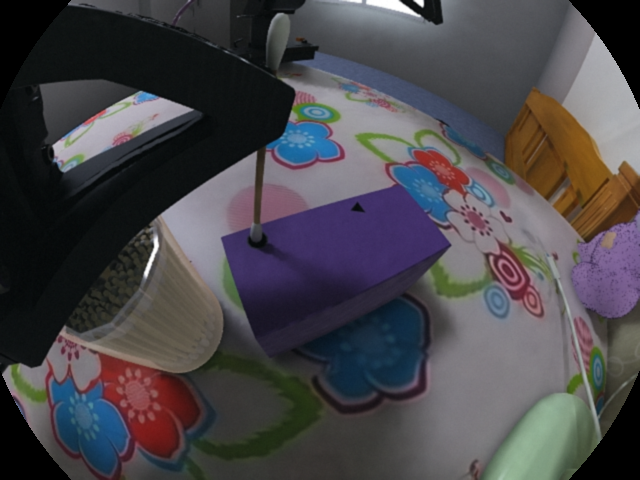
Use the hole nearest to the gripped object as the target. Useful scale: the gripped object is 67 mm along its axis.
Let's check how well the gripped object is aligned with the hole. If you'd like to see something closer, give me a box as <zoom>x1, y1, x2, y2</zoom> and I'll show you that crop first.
<zoom>200, 170, 300, 270</zoom>
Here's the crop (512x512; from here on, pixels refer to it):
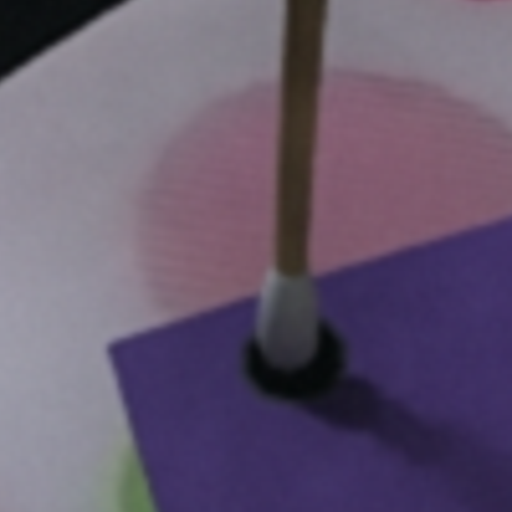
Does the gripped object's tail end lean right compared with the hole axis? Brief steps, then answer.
Lower end at (287, 362)
20 mm back along its center line: (296, 136)
If it were straight, that would be at (254, 152)
The difference has a component of 44.2 px right
At about 18.33 px/mm, that's 44.2 / 18.33 = 2.4 mm
Its tail end leans asin(2.4 / 20) = 7° that way, so its lower end points left
Final answer: Yes
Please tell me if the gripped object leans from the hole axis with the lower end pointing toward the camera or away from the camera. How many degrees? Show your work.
If it were straight, the gripped object would be seen about 35° from end-on
It's seen about 38° from end-on
Its tail end leans 38 - 35 = 3° away from the camera, so its lower end points toward the camera
Final answer: Toward, 3 degrees
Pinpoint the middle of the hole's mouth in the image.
(294, 357)
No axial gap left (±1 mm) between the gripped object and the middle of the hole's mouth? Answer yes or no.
Yes
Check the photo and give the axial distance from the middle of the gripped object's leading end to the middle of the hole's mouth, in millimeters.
0.5 mm
